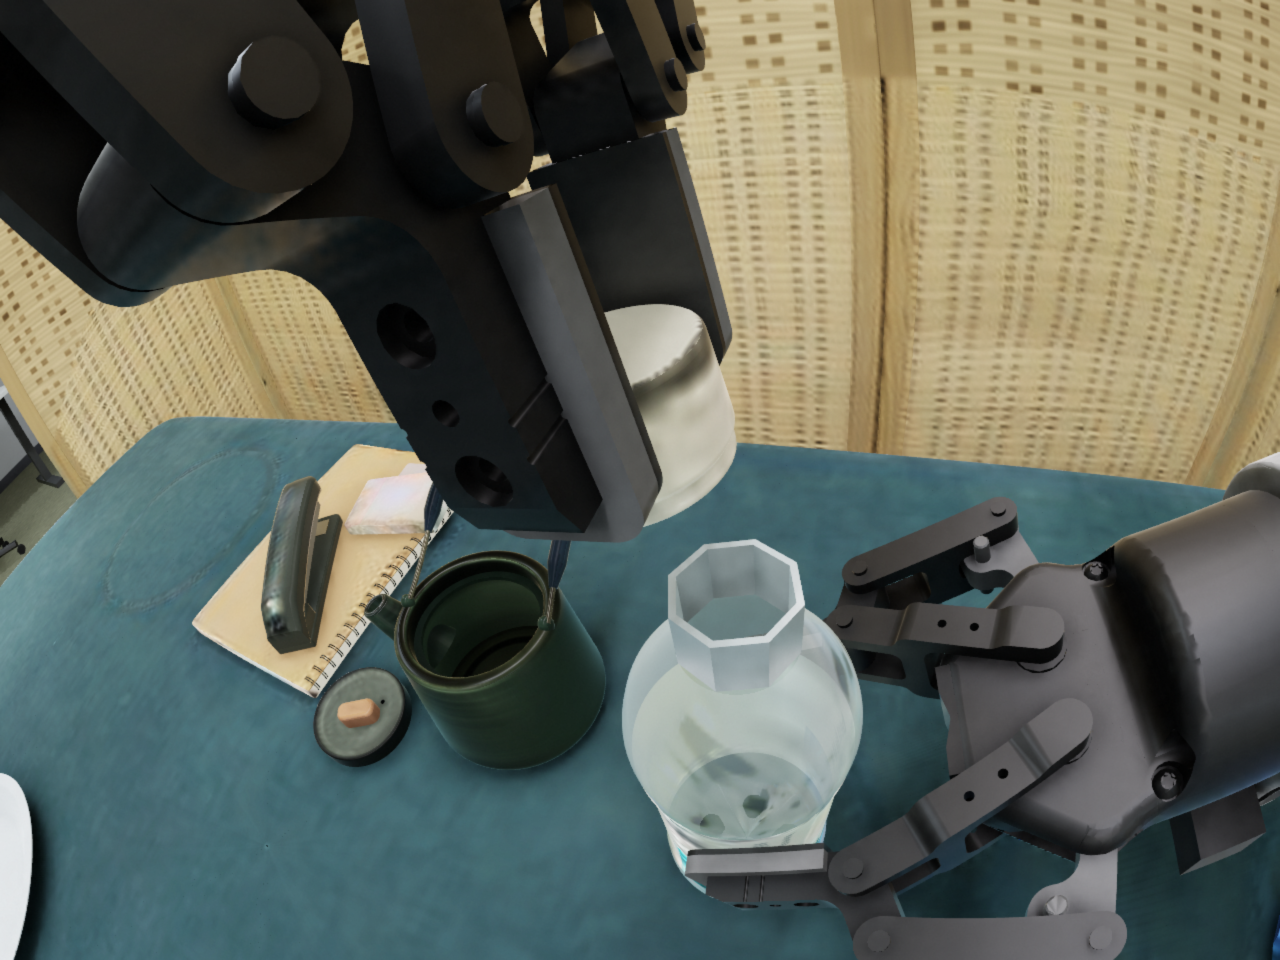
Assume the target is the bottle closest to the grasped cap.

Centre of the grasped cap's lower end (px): (637, 463)
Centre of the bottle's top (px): (734, 589)
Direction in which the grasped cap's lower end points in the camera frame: [0.30, 0.77, 0.57]
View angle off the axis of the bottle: 39°
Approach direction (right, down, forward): [0.16, 0.76, 0.63]

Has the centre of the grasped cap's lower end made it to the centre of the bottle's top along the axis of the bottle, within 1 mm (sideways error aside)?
No
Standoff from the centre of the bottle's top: 30 mm
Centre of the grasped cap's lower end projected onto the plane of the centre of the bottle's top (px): (664, 590)

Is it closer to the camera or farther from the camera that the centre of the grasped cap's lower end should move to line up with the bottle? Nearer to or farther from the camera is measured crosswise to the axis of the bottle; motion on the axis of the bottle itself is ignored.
Closer

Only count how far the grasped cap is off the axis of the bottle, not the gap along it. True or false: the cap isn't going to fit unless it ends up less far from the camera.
True

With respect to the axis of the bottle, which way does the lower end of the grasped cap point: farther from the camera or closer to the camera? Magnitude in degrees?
Closer, 3°

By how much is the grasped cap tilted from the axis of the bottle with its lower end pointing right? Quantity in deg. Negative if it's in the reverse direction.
+8

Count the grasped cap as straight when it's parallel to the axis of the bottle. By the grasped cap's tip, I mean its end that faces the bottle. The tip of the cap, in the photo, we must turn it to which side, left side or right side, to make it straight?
left
